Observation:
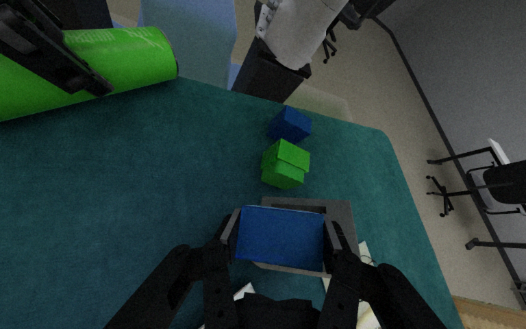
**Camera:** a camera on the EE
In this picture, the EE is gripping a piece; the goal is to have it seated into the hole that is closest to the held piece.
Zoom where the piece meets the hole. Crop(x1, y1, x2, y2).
crop(190, 110, 370, 290)
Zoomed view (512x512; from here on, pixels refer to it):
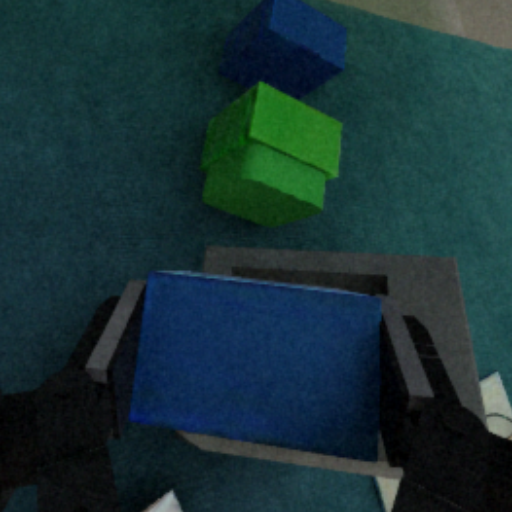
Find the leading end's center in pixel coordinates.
(253, 329)
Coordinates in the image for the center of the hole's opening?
(304, 319)
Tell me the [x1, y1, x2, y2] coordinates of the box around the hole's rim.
[217, 266, 397, 384]
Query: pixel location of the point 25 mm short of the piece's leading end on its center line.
(253, 338)
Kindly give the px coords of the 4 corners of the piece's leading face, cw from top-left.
(180, 270), (338, 288), (334, 394), (167, 370)
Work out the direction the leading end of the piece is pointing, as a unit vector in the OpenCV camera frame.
[0.10, 0.24, 0.97]
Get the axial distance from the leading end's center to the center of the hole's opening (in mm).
14.0
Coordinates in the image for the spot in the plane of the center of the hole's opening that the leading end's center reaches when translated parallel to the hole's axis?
(257, 340)
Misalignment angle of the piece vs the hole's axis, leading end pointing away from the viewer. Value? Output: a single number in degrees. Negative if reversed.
+25.1
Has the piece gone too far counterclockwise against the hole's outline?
No
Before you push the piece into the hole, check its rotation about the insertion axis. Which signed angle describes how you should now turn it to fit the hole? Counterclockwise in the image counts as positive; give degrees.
+1.6°
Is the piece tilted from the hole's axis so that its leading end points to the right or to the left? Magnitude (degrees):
1.5° left
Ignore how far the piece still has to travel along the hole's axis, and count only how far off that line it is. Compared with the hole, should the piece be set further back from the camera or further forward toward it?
Further back
